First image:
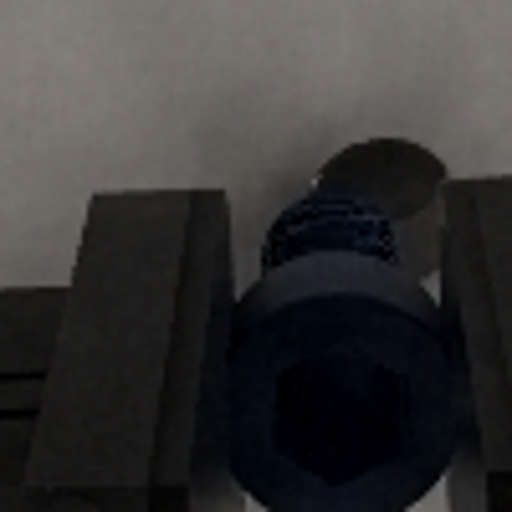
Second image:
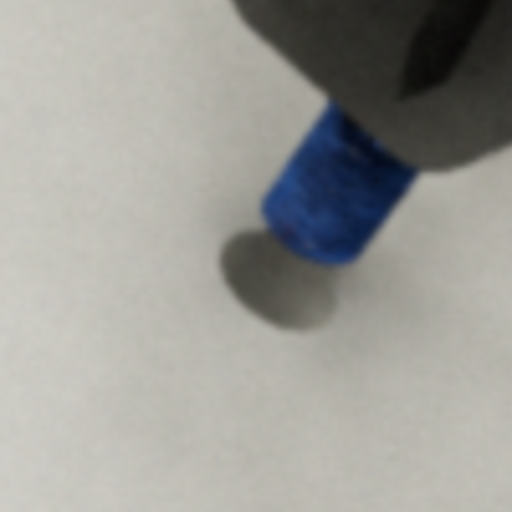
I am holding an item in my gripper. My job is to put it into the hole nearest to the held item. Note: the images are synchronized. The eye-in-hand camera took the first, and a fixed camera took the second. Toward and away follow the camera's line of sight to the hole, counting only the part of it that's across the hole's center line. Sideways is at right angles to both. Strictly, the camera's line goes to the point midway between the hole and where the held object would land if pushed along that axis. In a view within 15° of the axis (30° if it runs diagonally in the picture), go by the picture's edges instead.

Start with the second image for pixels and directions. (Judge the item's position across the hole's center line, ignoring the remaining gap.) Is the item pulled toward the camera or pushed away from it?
pushed

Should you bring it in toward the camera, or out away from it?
In toward the camera

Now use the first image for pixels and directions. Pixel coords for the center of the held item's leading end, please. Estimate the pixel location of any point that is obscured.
[330, 255]

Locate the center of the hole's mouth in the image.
[384, 214]

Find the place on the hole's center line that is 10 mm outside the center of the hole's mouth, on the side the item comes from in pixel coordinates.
[388, 262]

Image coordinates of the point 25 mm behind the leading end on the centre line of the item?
[337, 395]

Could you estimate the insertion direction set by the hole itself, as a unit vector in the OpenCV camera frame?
[-0.03, -0.18, 0.98]

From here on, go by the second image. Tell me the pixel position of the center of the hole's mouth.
[280, 279]

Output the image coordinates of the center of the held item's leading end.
[311, 226]

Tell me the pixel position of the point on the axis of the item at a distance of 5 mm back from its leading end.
[343, 180]

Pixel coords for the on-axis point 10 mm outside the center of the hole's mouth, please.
[346, 187]

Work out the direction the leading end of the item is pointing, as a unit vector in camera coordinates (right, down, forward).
[-0.37, 0.70, 0.61]

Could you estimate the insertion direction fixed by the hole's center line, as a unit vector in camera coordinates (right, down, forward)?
[-0.38, 0.70, 0.61]

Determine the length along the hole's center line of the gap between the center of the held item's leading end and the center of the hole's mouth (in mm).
2.6 mm

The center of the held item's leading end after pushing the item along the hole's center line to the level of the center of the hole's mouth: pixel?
[294, 250]

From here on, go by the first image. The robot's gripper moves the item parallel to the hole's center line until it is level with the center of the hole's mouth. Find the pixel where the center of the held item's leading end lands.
[330, 243]

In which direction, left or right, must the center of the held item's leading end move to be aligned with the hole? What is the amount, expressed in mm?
right, 3.3 mm

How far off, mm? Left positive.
3.3 mm
